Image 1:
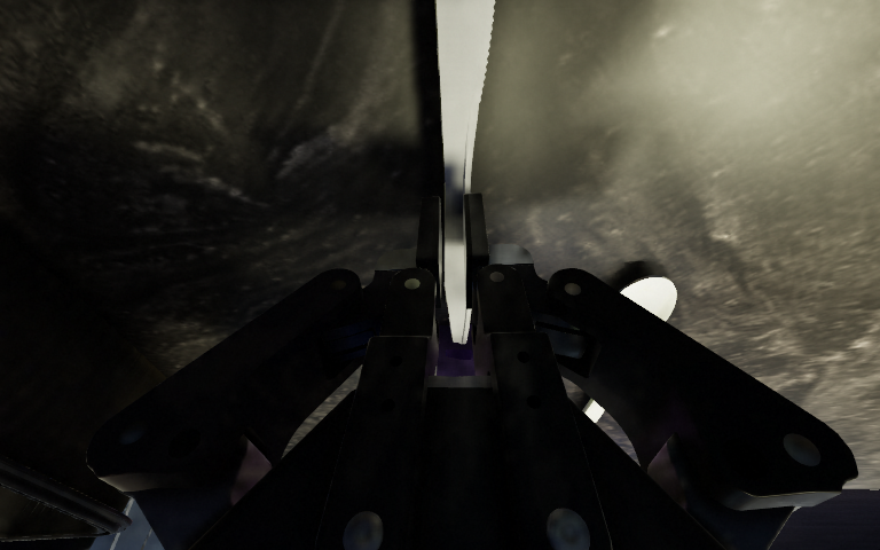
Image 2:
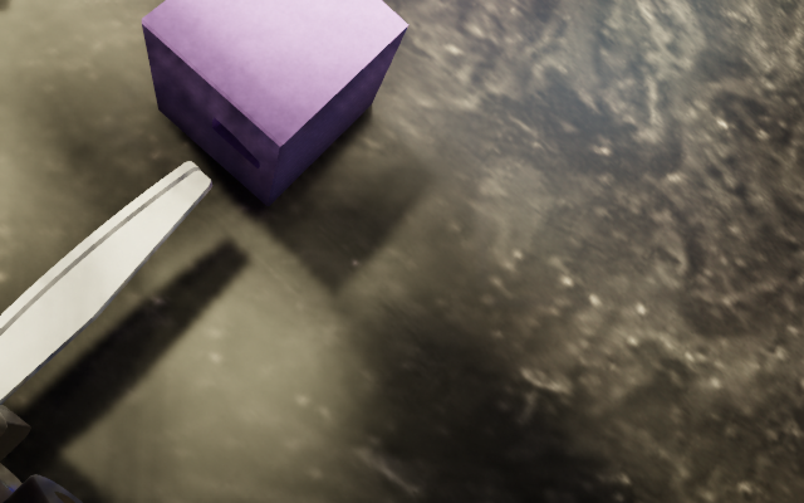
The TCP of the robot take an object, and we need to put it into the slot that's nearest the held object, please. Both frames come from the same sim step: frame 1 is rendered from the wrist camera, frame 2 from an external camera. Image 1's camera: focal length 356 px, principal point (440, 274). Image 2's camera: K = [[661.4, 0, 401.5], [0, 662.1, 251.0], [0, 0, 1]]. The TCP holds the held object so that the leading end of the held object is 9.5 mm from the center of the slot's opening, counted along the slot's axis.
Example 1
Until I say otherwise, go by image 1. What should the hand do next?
Tilt the object's tail end 4° toward the viewer, pivoting on its leading end. Then push it straight in.
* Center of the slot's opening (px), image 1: (458, 354)
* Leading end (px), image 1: (459, 341)
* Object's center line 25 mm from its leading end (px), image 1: (459, 302)
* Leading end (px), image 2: (201, 171)
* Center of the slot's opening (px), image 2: (236, 143)
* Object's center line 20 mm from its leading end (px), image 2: (127, 240)
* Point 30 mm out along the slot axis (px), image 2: (127, 243)
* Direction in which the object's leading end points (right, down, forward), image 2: [0.64, -0.71, 0.29]
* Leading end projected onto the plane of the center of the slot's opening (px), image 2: (233, 142)
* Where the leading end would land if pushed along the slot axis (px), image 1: (459, 354)
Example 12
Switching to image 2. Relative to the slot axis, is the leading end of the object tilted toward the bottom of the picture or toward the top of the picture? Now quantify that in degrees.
0°
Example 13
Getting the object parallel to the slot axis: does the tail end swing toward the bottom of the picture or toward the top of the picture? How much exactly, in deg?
0°
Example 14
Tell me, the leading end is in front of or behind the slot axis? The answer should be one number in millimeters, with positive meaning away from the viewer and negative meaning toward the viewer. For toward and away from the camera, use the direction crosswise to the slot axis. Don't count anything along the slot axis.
0.5
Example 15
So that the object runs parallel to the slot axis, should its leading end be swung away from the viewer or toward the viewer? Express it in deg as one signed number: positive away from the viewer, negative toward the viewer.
4
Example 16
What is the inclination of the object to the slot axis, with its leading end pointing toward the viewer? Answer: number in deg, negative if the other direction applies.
4
